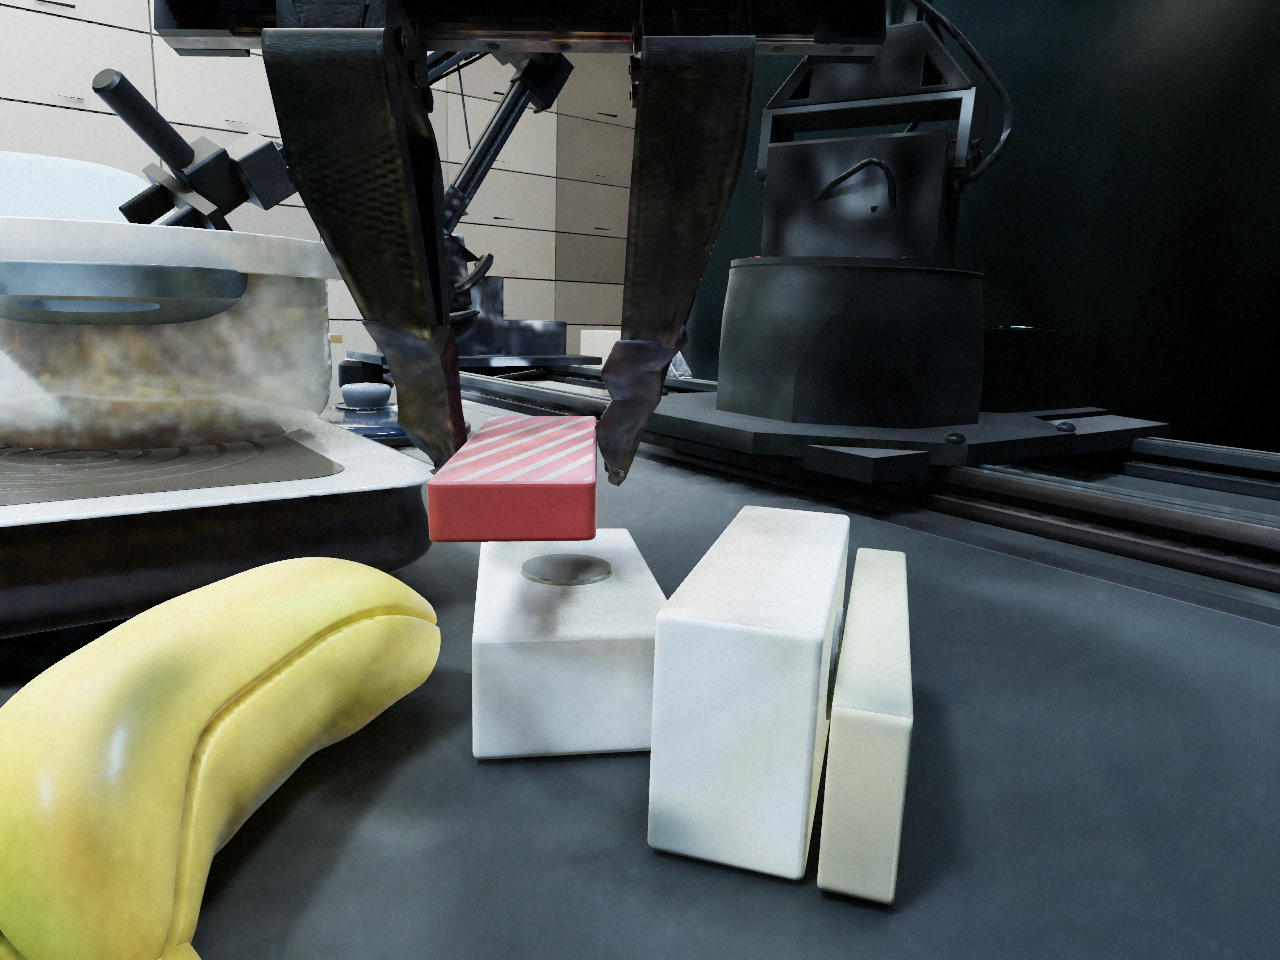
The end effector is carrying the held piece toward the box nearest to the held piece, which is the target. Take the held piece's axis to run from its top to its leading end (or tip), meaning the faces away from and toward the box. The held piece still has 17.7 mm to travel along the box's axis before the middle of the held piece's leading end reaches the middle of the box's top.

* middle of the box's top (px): [567, 566]
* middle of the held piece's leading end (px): [531, 488]
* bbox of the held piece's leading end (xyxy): [427, 454, 596, 543]
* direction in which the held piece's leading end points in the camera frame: [0.00, 0.98, 0.20]
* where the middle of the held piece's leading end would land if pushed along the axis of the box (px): [531, 576]
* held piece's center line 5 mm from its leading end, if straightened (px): [532, 463]
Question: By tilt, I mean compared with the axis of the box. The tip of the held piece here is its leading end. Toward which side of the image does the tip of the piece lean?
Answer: Right
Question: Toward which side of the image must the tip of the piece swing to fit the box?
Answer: Left
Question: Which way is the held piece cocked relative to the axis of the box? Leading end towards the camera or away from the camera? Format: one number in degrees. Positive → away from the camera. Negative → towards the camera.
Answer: 0
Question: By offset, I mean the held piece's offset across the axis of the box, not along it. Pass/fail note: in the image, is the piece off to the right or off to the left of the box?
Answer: Off to the left
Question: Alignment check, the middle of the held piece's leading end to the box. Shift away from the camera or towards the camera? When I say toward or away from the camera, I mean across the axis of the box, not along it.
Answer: away
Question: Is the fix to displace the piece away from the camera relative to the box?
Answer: Yes
